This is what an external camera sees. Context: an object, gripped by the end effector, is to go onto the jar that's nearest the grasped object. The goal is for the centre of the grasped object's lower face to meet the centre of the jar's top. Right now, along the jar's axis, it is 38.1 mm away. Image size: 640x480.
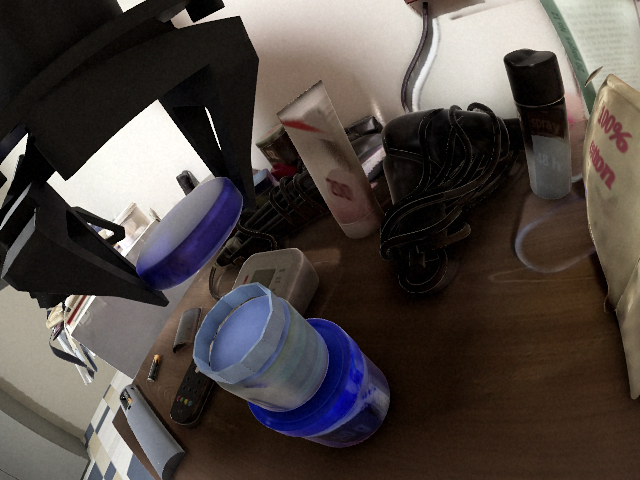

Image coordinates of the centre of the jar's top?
(229, 325)
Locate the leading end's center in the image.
(195, 240)
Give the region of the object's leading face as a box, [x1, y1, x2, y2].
[153, 196, 244, 292]
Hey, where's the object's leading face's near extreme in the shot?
(217, 255)
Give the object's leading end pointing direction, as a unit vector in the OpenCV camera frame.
[0.48, 0.66, 0.58]
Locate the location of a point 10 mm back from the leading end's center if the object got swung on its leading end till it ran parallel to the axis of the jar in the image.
(181, 225)
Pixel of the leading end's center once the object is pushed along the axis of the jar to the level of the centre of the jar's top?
(247, 291)
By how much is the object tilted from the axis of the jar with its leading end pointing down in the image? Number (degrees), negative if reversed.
-0.6
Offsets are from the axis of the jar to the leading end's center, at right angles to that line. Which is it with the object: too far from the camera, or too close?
Too far from the camera, 8.6 mm.
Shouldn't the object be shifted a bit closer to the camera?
Yes
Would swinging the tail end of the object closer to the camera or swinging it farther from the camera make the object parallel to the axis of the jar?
farther
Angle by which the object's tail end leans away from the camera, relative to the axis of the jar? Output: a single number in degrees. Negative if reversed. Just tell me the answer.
-3.7
